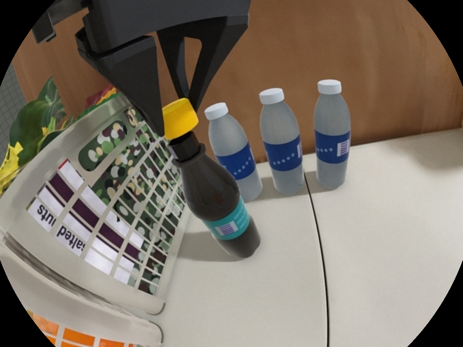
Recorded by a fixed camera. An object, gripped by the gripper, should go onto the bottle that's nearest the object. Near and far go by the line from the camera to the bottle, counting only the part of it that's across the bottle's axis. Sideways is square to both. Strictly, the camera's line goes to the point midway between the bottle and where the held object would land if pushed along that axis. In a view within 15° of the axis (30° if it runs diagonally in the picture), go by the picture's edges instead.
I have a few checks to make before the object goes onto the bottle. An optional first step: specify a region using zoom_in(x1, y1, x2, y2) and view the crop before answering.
zoom_in(140, 70, 240, 170)
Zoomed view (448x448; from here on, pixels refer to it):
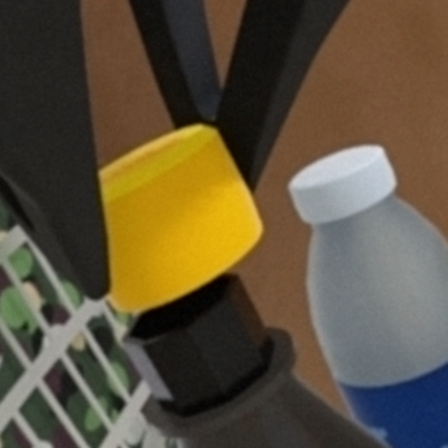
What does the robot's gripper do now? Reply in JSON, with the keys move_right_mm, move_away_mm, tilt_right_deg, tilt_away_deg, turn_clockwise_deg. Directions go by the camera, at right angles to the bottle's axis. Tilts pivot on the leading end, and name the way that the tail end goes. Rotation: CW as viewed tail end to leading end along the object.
{"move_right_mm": -4.5, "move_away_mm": 3.2, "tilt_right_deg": 0, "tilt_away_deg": 1, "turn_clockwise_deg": 0}
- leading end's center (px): (186, 263)
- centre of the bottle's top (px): (178, 306)
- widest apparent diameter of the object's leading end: 168 px
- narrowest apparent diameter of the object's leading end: 48 px
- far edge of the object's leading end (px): (174, 244)
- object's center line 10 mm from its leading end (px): (158, 211)
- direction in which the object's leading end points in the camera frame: [0.33, 0.72, 0.61]
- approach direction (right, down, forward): [0.33, 0.73, 0.60]
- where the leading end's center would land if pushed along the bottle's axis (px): (205, 298)
